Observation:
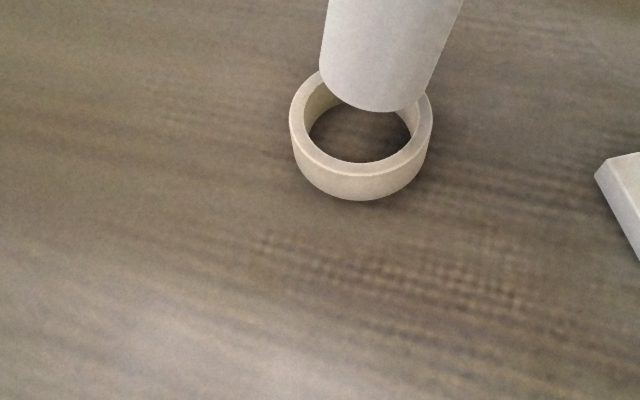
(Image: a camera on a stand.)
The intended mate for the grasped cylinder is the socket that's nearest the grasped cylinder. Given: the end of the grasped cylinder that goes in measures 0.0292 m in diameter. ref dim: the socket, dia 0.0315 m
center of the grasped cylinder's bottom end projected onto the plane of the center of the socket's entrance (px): [371, 101]
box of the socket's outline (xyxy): [302, 68, 418, 162]
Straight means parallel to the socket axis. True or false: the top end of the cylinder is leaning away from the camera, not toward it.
True
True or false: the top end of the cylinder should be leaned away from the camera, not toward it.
False
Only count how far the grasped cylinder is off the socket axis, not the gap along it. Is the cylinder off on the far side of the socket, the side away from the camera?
Yes
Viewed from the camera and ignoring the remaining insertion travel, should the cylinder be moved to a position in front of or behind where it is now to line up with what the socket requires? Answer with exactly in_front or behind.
in_front
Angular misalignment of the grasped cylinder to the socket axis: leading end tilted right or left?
left
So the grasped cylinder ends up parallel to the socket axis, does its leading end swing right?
yes
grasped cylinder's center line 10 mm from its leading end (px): [382, 41]
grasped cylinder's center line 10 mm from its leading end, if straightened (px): [375, 42]
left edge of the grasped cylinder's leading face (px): [318, 61]
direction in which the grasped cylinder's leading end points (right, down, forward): [-0.12, 0.50, 0.85]
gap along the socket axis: 13.5 mm
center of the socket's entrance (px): [360, 112]
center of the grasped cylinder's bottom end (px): [373, 69]
